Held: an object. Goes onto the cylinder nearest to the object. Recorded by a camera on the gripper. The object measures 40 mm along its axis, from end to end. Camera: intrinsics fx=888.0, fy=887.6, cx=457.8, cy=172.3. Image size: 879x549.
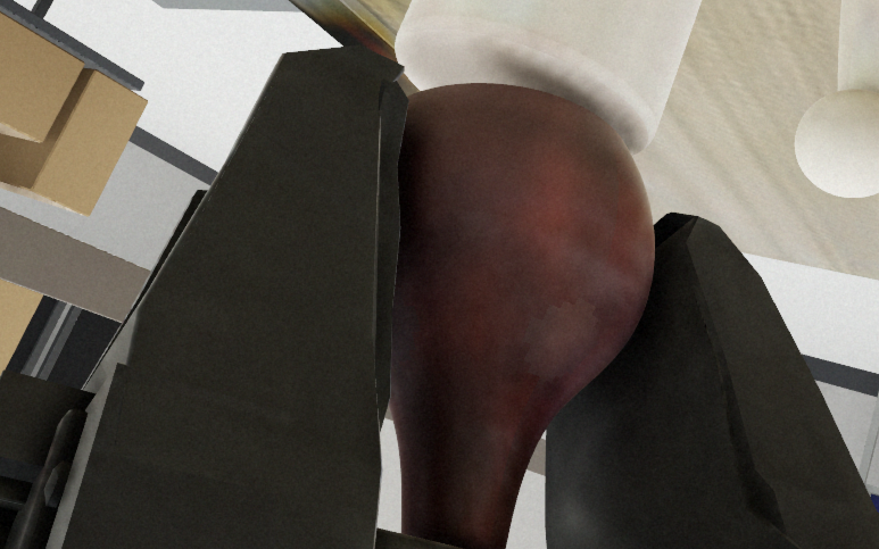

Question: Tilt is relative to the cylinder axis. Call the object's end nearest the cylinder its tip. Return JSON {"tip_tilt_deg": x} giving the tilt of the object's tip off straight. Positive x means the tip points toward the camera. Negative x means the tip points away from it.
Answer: {"tip_tilt_deg": -18}
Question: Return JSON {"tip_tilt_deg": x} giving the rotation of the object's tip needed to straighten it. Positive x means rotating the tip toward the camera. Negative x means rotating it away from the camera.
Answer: {"tip_tilt_deg": 18}
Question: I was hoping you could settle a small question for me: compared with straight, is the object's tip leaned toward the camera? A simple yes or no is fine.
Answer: No
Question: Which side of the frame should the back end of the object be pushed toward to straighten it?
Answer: Left
